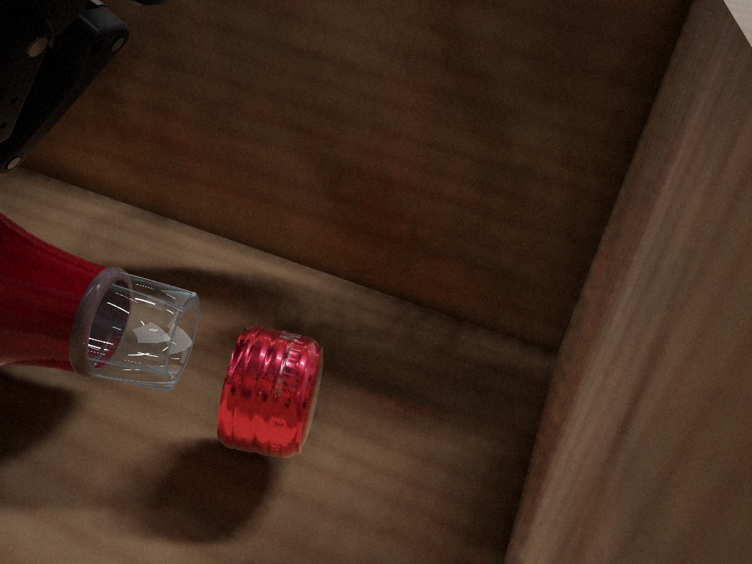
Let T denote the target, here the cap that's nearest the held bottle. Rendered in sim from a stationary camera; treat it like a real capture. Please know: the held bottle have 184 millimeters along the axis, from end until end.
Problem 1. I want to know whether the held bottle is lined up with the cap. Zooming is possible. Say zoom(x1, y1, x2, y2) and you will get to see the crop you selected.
zoom(0, 140, 360, 500)
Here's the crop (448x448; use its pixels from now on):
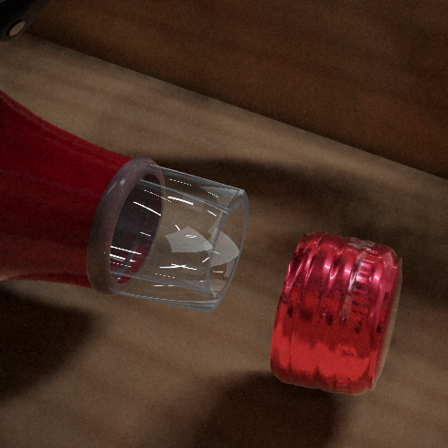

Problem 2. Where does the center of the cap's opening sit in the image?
[293, 303]

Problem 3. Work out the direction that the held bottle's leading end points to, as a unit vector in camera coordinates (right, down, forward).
[0.97, 0.24, 0.00]

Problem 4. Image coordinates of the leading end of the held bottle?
[226, 250]

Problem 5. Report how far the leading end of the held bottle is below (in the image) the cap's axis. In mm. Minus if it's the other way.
-7.1

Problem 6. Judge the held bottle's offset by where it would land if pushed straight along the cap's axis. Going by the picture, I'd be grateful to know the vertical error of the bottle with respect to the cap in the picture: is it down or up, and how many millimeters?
Up, 7.1 mm

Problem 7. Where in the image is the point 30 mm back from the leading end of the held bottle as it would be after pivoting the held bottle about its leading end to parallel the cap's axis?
[75, 219]

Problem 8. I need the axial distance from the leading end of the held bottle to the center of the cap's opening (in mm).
16.0 mm

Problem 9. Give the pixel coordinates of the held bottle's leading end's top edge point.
[244, 190]

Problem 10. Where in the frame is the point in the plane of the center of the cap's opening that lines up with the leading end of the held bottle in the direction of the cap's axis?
[307, 267]

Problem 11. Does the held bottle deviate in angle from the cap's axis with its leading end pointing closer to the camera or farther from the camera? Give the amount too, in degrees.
Farther, 1 deg

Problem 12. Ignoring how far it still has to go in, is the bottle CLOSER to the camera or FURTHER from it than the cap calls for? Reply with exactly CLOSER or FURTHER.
FURTHER

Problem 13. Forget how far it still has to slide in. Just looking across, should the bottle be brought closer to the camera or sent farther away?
closer

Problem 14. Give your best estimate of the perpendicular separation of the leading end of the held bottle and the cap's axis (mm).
9.2 mm
